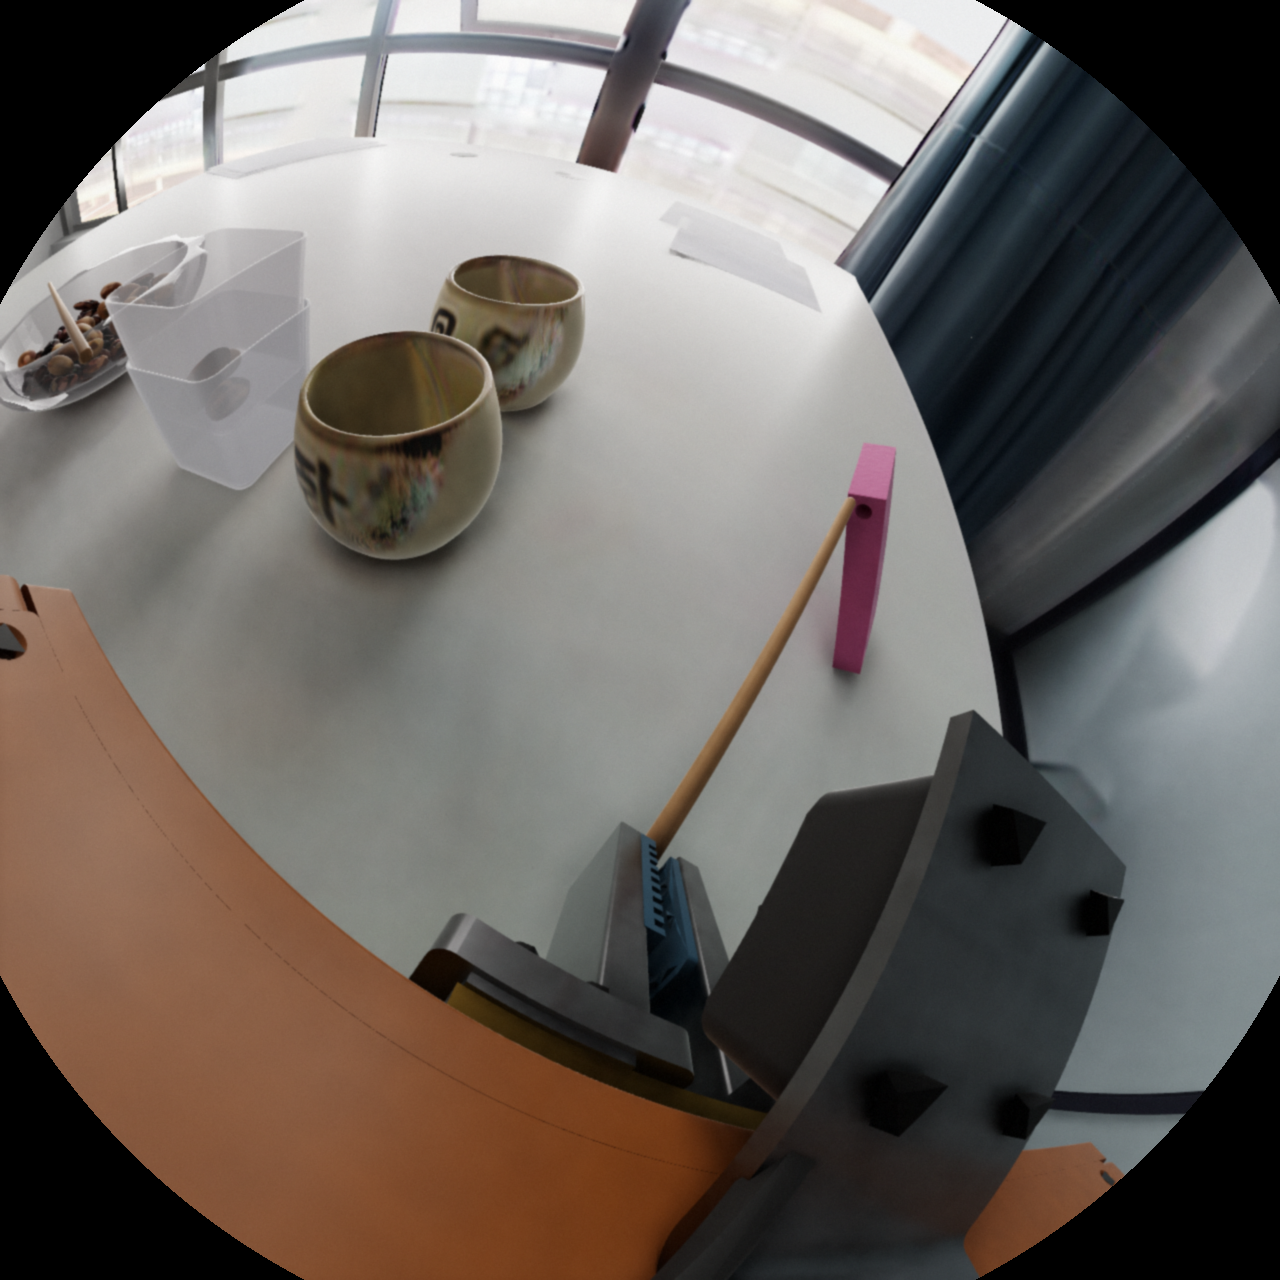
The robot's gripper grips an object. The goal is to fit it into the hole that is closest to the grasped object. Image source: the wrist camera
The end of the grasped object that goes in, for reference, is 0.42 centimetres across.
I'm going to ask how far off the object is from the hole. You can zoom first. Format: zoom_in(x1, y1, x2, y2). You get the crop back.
zoom_in(750, 450, 890, 590)
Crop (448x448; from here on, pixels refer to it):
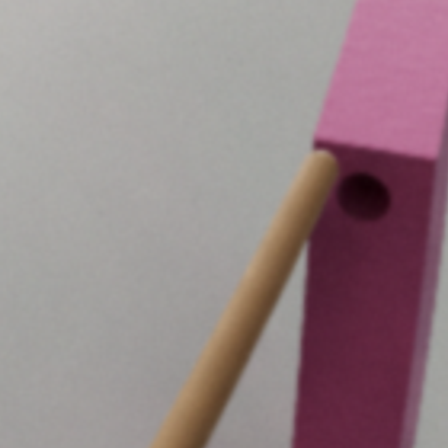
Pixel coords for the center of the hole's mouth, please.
[363, 197]
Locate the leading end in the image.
[325, 157]
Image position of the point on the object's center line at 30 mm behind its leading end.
[217, 372]
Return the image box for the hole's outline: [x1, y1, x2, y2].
[336, 172, 390, 221]
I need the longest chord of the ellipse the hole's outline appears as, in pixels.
55 px
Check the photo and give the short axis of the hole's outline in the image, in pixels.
46 px
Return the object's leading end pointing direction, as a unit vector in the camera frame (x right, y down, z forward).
[0.54, -0.79, 0.27]
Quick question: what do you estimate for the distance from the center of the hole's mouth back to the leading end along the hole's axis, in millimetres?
4.6 mm
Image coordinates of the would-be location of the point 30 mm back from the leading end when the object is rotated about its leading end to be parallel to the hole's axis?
[270, 327]
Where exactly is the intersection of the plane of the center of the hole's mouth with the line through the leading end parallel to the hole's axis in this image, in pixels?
[332, 135]
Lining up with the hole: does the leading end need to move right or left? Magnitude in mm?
Right, 5.0 mm
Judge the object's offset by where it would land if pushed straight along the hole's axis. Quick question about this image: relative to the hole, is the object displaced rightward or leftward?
It's displaced leftward.
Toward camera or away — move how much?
6.1 mm away from the camera.
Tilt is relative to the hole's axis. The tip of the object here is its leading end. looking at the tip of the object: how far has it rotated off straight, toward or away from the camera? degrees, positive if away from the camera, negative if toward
-16°
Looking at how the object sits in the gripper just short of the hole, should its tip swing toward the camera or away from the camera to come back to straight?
Its tip should swing 16° away from the camera.
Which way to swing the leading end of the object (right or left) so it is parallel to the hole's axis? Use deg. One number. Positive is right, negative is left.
-7
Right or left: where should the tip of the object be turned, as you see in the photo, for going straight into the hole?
left
